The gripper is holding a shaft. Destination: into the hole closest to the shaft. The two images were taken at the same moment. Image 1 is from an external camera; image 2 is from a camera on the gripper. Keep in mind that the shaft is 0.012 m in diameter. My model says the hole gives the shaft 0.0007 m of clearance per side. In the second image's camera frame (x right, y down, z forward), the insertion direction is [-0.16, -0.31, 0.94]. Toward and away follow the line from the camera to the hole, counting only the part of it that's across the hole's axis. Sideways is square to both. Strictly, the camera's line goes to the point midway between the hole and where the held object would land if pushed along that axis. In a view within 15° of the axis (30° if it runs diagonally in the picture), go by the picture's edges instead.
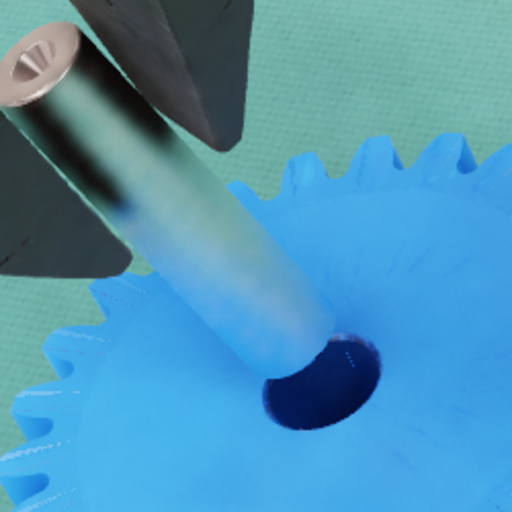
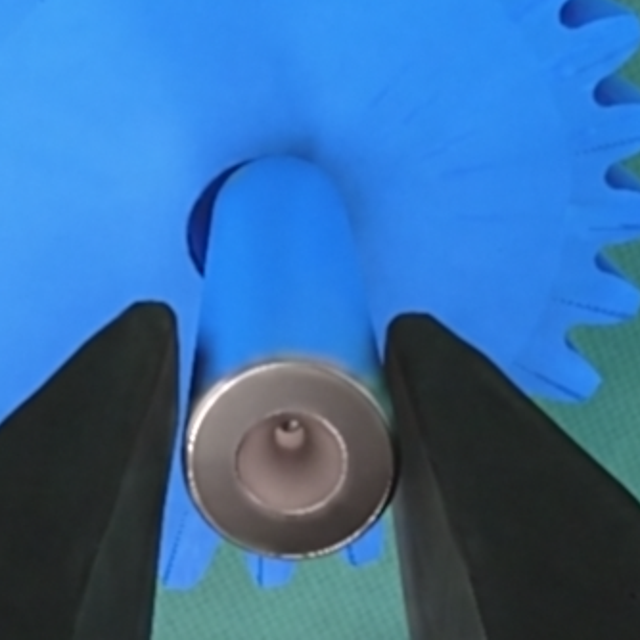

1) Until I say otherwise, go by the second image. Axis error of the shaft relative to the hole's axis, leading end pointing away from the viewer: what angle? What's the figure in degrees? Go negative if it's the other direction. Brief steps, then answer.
Leading end at (279, 219)
50 mm back along its center line: (291, 462)
If it were straight, that would be at (454, 576)
The difference has a component of 156.9 px toward the viewer
At about 15.05 px/mm, that's 156.9 / 15.05 = 10.4 mm
Its back end leans asin(10.4 / 50) = 12° that way, so its leading end points away from the viewer
Answer: +12

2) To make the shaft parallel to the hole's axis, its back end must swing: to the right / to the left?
right

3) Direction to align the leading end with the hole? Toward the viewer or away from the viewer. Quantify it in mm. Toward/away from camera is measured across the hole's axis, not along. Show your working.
The second image: leading end at (279, 219), hole at (263, 230)
The first image: leading end at (294, 338), hole at (322, 381)
Let g be the gap along the axis, d the offset away from the second image's camera, and s the offset to the right in the second image
s ≈ 1.7 mm
In the second image it looks -0.3 mm out along the axis: 0.44 g + 0.9 d - 0.01 s = -0.3
In the first image it looks 5.8 mm out along the axis: 0.74 g - 0.5 d + 0.45 s = 5.8
Solving: g = 5.0 mm, d = -2.7 mm
Answer: away, 2.7 mm

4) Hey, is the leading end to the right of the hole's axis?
yes

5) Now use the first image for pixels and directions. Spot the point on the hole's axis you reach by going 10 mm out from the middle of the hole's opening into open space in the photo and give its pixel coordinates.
(292, 323)

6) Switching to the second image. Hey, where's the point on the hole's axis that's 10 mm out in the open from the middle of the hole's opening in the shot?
(284, 277)

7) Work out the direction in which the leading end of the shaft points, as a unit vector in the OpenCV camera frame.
[0.03, -0.17, 0.99]

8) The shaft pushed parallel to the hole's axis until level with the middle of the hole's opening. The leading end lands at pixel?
(269, 198)

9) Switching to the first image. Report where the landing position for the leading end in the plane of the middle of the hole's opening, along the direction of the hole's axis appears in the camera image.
(309, 367)
